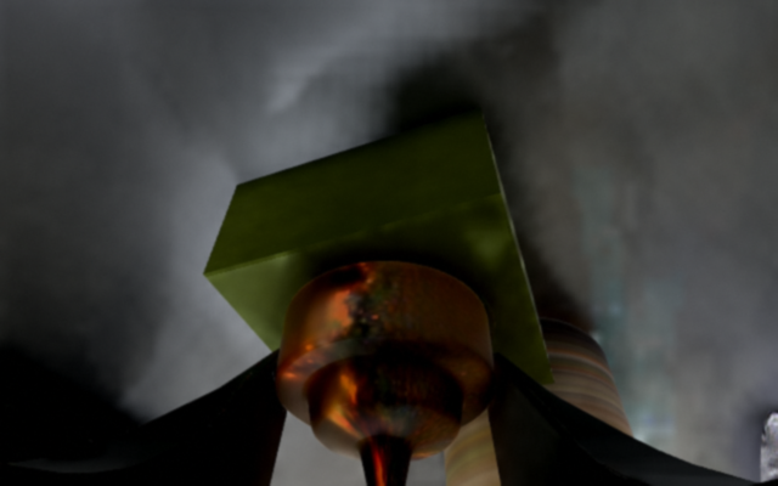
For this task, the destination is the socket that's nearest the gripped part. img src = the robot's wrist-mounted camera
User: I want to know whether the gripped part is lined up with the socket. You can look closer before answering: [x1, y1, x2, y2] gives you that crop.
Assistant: [110, 56, 540, 486]
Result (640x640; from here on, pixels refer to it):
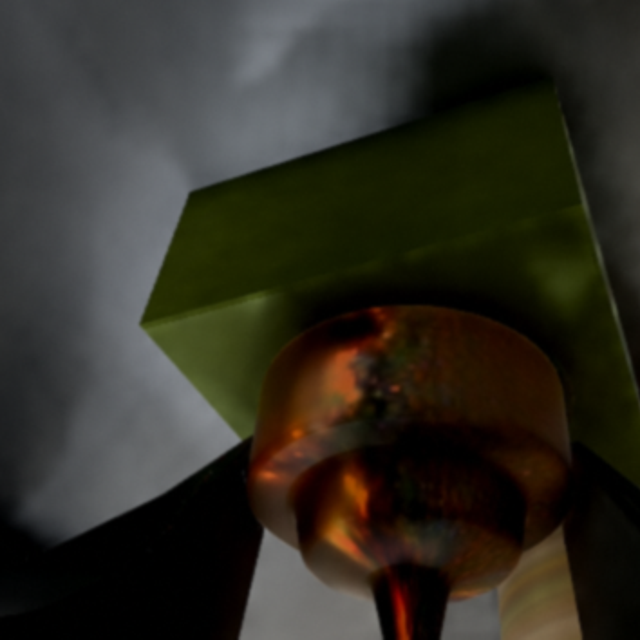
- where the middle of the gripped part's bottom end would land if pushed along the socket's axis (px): (412, 393)
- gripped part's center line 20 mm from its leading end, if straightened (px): (409, 498)
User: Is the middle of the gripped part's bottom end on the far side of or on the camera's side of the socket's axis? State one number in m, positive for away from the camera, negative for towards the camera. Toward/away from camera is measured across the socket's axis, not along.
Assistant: -0.0060
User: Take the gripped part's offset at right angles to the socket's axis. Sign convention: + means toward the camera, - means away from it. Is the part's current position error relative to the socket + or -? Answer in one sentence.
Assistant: The error is +.
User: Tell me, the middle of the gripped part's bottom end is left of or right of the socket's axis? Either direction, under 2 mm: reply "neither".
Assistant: left
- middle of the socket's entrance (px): (425, 412)
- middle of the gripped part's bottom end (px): (412, 405)
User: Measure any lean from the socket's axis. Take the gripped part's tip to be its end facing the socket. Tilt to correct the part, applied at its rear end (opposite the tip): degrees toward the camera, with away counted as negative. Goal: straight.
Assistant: 2°
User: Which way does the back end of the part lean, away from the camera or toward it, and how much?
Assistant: Away from the camera, 2 degrees.
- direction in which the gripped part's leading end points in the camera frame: [0.01, -0.71, 0.71]
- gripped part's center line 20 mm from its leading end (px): (410, 500)
